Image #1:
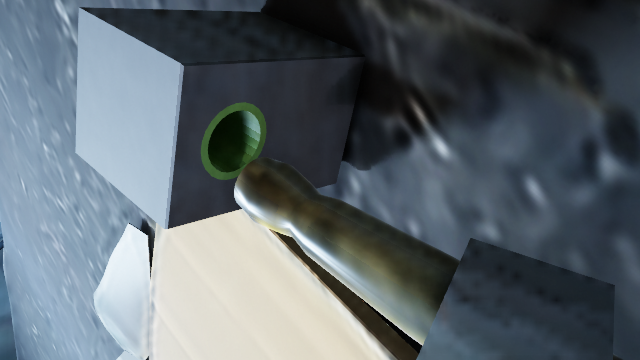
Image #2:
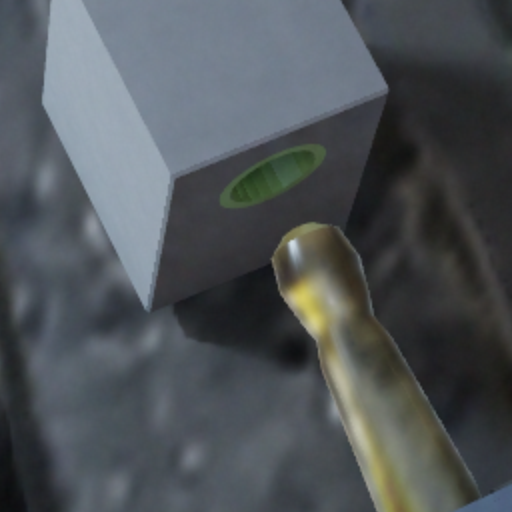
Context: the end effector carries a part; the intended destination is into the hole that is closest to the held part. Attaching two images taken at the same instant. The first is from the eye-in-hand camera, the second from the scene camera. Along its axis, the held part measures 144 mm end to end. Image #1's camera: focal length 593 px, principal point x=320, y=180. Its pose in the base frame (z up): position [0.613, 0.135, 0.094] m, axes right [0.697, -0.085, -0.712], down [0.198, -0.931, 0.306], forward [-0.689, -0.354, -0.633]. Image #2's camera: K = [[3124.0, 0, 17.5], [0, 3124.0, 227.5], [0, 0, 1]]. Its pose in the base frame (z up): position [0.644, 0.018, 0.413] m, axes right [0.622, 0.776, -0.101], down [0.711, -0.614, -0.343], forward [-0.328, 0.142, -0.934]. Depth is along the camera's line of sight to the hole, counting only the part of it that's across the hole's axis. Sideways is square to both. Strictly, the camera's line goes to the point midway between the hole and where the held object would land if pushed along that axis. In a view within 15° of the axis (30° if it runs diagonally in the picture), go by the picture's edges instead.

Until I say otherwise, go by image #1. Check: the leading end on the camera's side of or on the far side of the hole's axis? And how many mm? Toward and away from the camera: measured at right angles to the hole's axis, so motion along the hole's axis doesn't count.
camera's side, 3.1 mm
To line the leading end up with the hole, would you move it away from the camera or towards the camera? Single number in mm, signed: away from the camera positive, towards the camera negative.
+3.1
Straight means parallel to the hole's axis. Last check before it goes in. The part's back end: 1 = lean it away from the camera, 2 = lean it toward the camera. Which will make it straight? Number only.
2
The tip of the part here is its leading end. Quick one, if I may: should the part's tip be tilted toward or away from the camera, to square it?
Away
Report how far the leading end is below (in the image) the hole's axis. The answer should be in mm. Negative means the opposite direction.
+3.9
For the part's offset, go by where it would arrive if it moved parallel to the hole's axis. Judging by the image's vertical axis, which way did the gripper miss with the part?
Down
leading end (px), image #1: x=247, y=177
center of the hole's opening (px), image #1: x=235, y=142
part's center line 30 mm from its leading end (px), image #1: x=388, y=270
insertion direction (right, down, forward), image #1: [-0.70, -0.42, 0.58]
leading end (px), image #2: x=299, y=230
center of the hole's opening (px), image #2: x=272, y=176
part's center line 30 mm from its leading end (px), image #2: x=397, y=442
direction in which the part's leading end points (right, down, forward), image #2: [-0.37, -0.88, 0.31]
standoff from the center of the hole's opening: 9.9 mm
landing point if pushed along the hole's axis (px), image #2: x=265, y=165
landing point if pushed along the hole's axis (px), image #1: x=212, y=153
